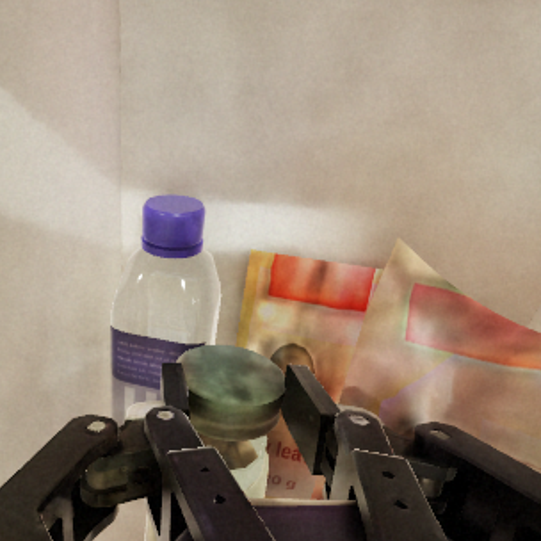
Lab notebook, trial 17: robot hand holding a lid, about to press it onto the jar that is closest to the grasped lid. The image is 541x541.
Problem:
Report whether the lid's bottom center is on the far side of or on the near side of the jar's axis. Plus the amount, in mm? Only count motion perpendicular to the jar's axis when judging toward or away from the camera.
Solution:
5 mm to the far side

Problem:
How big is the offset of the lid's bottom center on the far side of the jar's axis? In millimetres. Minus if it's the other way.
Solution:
5

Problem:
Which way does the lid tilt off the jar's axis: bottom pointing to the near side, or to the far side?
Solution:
Near side
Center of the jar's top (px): [218, 434]
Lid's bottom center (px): [223, 404]
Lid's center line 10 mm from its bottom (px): [227, 383]
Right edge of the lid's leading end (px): [280, 415]
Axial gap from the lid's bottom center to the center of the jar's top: 12 mm
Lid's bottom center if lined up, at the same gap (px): [222, 413]
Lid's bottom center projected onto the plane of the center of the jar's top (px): [220, 425]
